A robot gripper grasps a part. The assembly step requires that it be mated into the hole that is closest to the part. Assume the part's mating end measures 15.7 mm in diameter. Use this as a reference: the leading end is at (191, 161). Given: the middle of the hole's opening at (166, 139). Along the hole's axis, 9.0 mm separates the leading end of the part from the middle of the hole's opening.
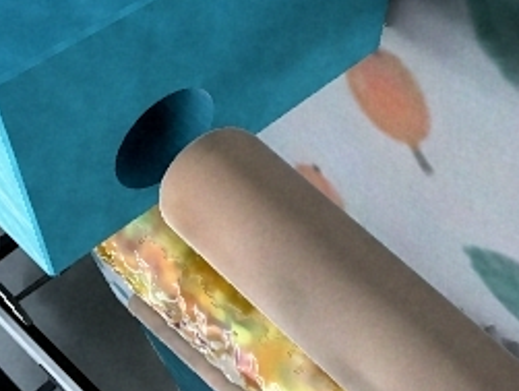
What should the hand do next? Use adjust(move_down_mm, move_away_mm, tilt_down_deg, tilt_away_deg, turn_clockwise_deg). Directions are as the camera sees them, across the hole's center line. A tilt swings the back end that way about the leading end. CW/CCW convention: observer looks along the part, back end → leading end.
adjust(0.0, 7.3, 0, 1, 0)
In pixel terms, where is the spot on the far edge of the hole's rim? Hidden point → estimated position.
(189, 159)
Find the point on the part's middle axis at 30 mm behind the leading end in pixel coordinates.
(359, 311)
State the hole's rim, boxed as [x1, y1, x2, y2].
[115, 87, 213, 189]
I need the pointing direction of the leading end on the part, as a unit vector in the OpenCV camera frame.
[-0.74, -0.61, 0.29]
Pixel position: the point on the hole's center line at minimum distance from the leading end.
(210, 178)
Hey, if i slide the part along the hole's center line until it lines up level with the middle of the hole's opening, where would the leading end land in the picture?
(144, 120)
